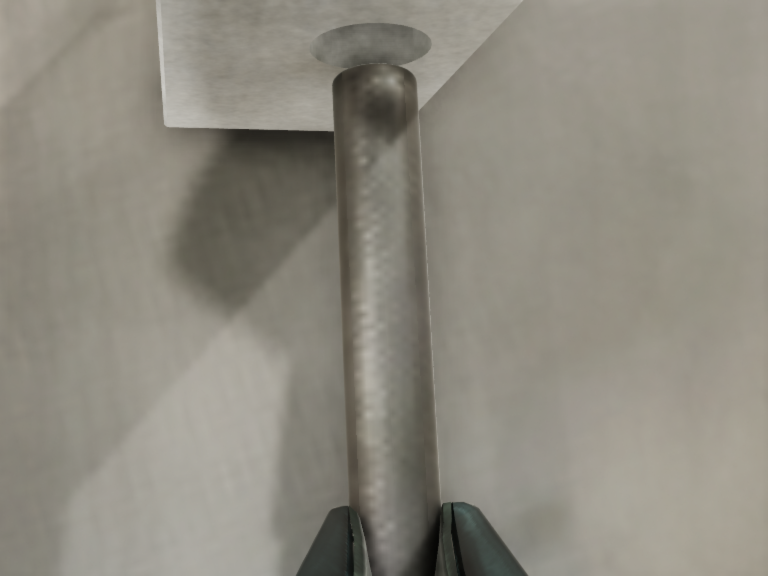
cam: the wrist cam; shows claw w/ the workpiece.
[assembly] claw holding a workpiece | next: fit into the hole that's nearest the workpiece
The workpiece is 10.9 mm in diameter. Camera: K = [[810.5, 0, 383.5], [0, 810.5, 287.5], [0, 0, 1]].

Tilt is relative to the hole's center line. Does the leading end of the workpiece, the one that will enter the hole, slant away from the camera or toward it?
away
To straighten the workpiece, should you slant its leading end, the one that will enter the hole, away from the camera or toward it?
toward
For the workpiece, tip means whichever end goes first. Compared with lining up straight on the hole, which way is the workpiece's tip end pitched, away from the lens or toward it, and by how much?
Away from the lens, 4.7°
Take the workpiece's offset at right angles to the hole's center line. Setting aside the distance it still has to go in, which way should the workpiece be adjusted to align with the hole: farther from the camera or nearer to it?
Nearer
